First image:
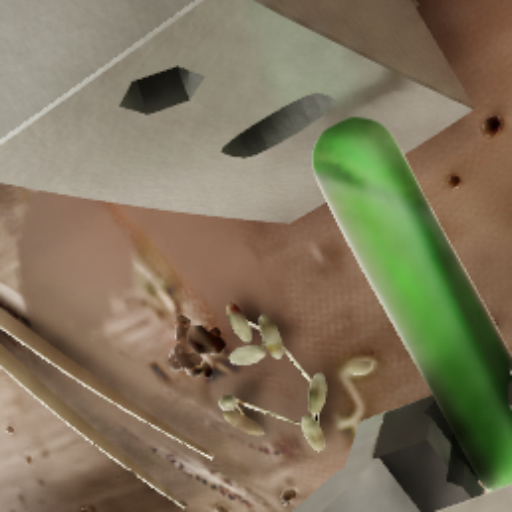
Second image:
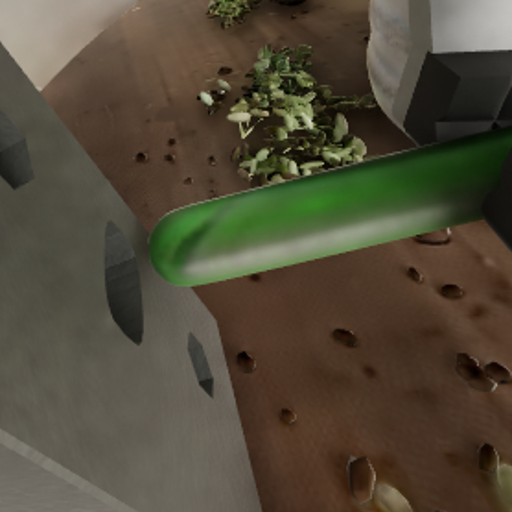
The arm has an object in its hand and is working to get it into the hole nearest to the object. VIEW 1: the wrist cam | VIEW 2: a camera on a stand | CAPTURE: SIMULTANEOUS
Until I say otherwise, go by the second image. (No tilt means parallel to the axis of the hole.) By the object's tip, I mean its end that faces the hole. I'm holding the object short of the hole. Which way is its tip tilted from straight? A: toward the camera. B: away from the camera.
A
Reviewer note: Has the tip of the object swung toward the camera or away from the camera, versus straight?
The tip has swung 3° toward the camera.
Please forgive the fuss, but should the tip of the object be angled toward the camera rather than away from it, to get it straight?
No
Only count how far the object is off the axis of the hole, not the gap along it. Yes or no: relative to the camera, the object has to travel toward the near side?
Yes
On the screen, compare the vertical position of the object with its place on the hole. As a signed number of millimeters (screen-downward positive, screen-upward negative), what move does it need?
+2.2 mm
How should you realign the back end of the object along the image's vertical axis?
Tilt it up
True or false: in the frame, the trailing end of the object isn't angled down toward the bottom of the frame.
False
